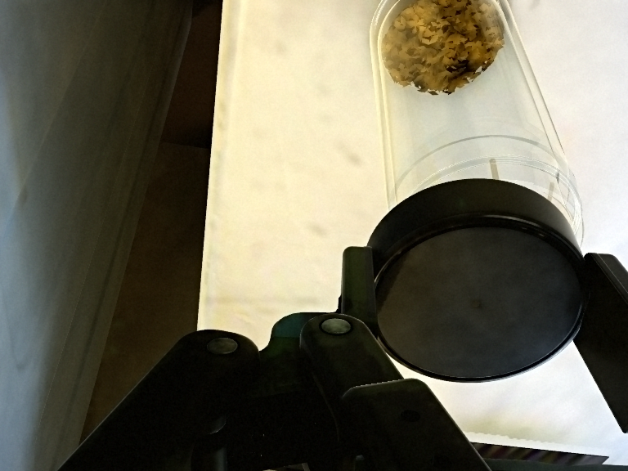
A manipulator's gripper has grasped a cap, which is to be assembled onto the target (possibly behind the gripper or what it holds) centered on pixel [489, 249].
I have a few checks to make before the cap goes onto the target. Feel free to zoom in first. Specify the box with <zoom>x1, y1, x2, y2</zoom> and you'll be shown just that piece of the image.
<zoom>230, 50, 610, 430</zoom>
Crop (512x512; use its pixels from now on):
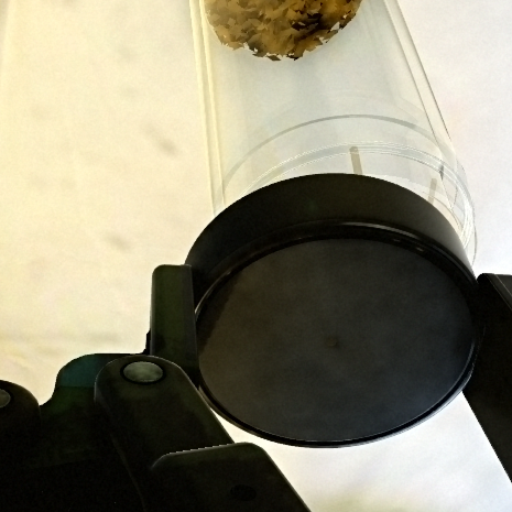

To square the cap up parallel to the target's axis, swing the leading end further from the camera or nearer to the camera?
Nearer

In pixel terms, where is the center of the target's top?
(349, 268)

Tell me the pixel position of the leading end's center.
(321, 292)

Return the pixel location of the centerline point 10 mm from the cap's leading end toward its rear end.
(328, 330)

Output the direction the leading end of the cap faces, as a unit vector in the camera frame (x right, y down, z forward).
[0.05, -0.59, 0.81]

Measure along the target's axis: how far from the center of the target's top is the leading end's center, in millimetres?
4.7 mm

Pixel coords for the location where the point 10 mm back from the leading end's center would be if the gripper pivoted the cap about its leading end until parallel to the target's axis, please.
(329, 336)

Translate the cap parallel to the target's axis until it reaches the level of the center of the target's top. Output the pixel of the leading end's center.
(317, 273)

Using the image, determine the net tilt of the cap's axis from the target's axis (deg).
9°
